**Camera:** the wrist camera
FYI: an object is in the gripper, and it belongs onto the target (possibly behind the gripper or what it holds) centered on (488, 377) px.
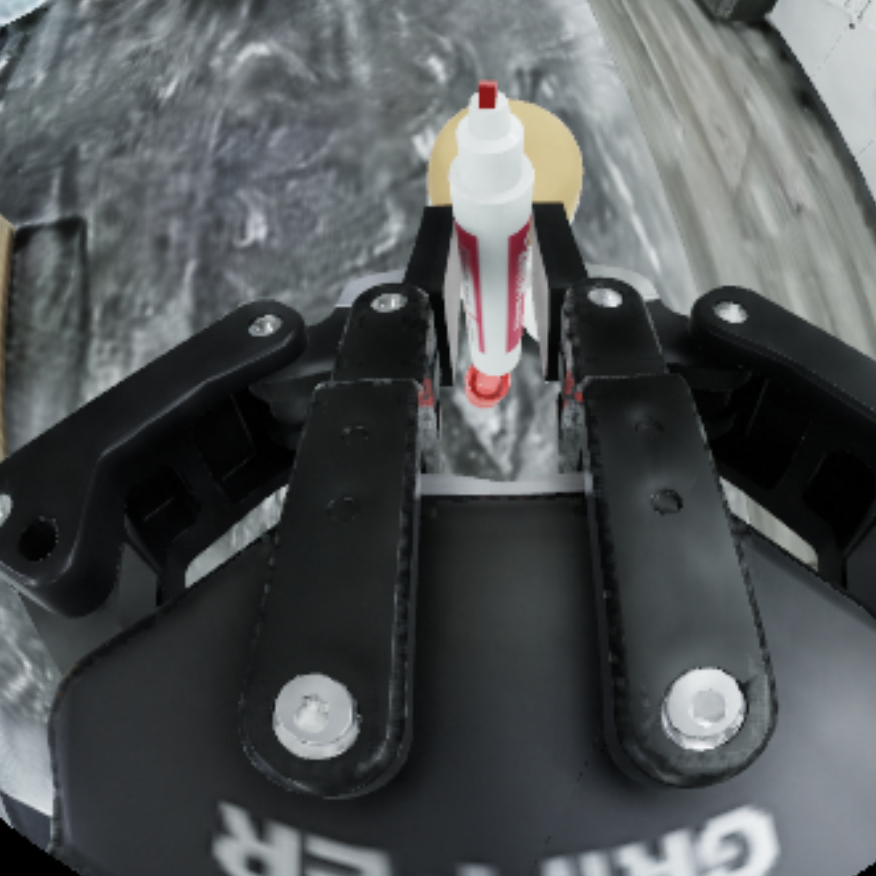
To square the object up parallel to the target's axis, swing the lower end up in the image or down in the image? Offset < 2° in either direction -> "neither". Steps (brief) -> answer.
Lower end at [495, 354]
50 mm back along its center line: [494, 281]
If it were straight, that would be at [512, 305]
The difference has a component of 24.6 px up in the image
At about 3.55 px/mm, that's 24.6 / 3.55 = 6.9 mm
Its upper end leans asin(6.9 / 50) = 8° that way, so its lower end points down in the image
Answer: Up

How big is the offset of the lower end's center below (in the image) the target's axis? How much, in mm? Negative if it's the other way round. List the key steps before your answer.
Lower end at [495, 354], target at [488, 377]
Gap along the axis ≈ 29.4 mm
Pushed straight on, it lands at [488, 372]
Its miss has a component of 5.3 px up in the image
Scale that way ≈ 2.4 px/mm
Offset = 5.3 / 2.4 = 2.2 mm
Answer: -2.2

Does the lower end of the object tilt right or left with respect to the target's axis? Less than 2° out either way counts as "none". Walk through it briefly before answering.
Lower end at [495, 354]
50 mm back along its center line: [494, 281]
If it were straight, that would be at [512, 305]
The difference has a component of 17.8 px left
At about 3.8 px/mm, that's 17.8 / 3.8 = 4.7 mm
Its upper end leans asin(4.7 / 50) = 5° that way, so its lower end points right
Answer: Right
